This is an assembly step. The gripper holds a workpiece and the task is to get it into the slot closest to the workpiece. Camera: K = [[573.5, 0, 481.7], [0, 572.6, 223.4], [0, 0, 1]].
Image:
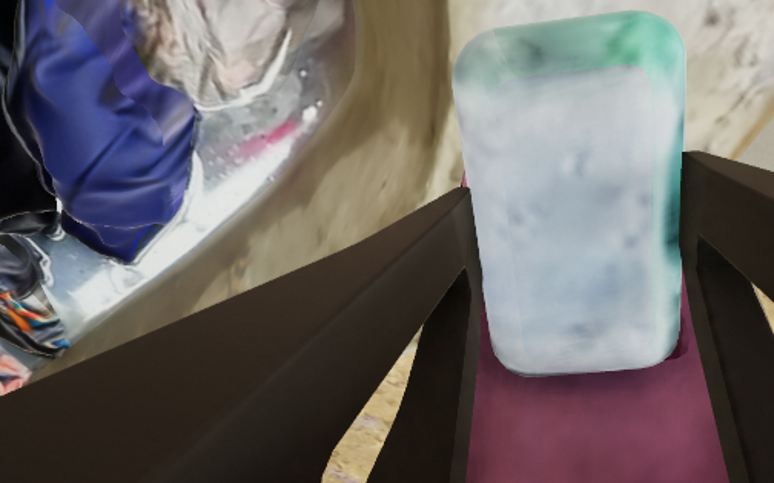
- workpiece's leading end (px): [584, 359]
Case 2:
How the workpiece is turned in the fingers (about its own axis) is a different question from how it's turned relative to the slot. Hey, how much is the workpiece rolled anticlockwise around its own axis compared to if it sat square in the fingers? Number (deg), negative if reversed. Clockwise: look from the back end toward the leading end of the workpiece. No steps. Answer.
+5
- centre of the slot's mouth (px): [590, 328]
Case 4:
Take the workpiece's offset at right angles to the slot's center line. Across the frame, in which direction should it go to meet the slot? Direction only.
right
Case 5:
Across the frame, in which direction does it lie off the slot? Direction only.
left
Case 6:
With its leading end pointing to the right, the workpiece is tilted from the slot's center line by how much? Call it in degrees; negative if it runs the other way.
+1
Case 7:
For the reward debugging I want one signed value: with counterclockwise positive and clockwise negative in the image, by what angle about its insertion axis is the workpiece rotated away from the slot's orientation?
5°
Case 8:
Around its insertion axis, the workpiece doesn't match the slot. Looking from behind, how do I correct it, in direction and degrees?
Clockwise by 5°
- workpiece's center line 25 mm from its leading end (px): [577, 244]
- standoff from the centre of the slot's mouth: 2.2 mm
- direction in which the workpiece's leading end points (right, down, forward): [0.13, 0.89, 0.43]
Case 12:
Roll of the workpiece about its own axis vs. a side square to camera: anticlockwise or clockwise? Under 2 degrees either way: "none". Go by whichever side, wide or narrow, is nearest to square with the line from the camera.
anticlockwise
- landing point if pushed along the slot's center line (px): [585, 367]
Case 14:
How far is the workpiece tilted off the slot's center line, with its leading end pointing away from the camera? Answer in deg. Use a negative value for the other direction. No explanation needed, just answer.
-12
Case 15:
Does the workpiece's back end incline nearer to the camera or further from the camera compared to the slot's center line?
further
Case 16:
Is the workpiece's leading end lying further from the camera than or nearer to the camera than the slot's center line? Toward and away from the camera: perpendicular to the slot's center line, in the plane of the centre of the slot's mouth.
nearer
